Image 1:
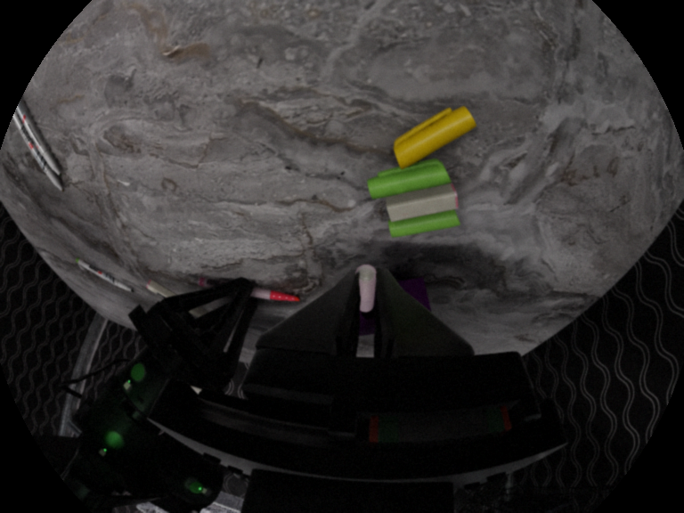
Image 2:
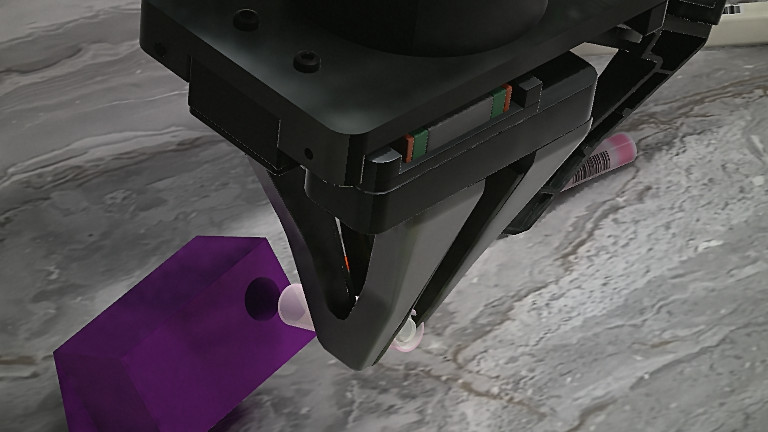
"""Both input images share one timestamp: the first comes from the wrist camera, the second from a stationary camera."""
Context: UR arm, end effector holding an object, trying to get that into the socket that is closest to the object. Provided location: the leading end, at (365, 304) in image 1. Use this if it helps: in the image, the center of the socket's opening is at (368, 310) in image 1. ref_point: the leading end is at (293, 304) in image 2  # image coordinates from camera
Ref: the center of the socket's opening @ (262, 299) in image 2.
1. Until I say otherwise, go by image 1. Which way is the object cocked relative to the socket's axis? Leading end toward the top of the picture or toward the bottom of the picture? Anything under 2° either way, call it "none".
down
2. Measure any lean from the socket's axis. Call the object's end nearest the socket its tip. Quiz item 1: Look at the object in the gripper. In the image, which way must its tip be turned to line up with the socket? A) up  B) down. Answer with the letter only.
A
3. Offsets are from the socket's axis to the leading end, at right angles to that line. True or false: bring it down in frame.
True
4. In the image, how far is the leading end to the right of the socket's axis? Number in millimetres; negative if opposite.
-2
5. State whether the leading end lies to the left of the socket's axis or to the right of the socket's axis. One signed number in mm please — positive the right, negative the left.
-2
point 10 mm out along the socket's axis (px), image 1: (369, 307)
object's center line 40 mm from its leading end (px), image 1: (366, 274)
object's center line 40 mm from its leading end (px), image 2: (405, 330)
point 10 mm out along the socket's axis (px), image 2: (287, 300)
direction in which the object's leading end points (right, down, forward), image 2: [-0.67, -0.12, 0.73]
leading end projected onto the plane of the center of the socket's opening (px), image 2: (272, 302)
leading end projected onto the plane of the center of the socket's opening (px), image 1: (365, 307)
